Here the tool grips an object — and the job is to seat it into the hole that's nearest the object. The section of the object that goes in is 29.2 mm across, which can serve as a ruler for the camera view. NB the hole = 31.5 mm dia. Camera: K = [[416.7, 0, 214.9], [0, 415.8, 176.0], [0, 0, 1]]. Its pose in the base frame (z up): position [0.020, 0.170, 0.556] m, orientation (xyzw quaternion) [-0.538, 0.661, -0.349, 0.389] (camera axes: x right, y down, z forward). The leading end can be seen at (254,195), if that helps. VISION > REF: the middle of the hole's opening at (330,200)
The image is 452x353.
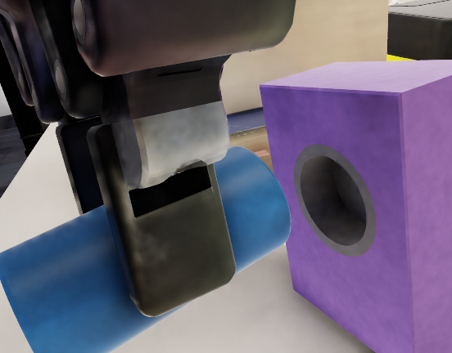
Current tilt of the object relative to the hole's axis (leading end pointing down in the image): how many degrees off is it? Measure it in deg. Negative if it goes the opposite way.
-6

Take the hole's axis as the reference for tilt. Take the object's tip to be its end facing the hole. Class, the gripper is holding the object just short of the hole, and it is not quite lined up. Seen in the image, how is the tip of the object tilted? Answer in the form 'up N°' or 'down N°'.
up 6°

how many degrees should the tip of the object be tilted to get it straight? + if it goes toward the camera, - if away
+3°

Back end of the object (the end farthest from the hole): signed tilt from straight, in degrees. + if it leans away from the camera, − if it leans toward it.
-3°

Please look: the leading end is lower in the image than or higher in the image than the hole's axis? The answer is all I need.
higher

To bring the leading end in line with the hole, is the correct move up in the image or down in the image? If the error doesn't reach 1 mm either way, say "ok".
down

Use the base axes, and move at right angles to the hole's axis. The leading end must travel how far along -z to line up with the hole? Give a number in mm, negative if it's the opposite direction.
18.8

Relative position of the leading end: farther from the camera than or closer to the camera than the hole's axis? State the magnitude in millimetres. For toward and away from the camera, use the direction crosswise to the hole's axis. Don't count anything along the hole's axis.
closer, 18.1 mm

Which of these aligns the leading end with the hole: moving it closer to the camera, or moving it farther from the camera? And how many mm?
farther, 18.1 mm

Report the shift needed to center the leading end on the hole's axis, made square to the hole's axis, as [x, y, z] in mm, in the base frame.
[8.0, 3.1, -18.8]

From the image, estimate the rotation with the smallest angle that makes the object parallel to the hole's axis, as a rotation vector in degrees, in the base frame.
[2, 1, -6]

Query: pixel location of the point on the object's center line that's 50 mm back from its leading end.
(72,293)

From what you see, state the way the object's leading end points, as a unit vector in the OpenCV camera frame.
[0.82, -0.40, 0.42]

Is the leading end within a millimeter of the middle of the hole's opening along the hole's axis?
no

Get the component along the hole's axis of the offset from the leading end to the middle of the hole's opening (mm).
32.8 mm

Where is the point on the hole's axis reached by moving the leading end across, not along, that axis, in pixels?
(245,238)

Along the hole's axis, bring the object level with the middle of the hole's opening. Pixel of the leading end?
(349,157)
